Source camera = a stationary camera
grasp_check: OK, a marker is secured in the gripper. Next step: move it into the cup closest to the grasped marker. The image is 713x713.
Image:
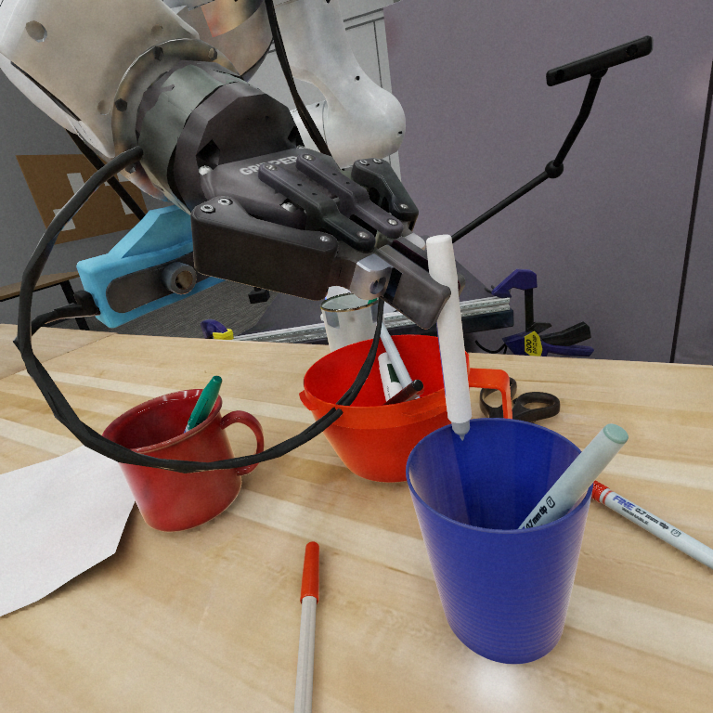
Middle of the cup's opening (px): (493, 464)
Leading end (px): (462, 440)
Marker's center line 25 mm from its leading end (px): (457, 399)
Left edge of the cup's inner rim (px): (408, 464)
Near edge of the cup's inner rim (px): (501, 529)
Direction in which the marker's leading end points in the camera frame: [0.20, 0.88, 0.43]
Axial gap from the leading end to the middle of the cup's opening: 0.1 mm
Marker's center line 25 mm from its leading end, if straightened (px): (459, 397)
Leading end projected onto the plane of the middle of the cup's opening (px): (462, 440)

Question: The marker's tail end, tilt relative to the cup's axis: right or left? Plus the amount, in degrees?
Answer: 2° left

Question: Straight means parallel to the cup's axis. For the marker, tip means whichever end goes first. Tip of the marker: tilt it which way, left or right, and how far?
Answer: 2° to the left

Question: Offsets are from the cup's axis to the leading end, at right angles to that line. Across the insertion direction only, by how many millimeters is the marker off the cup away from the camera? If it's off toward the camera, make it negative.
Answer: +19.8 mm

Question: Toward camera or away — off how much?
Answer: 19.8 mm away from the camera.

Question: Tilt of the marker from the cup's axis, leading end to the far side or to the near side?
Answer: Far side
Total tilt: 4°
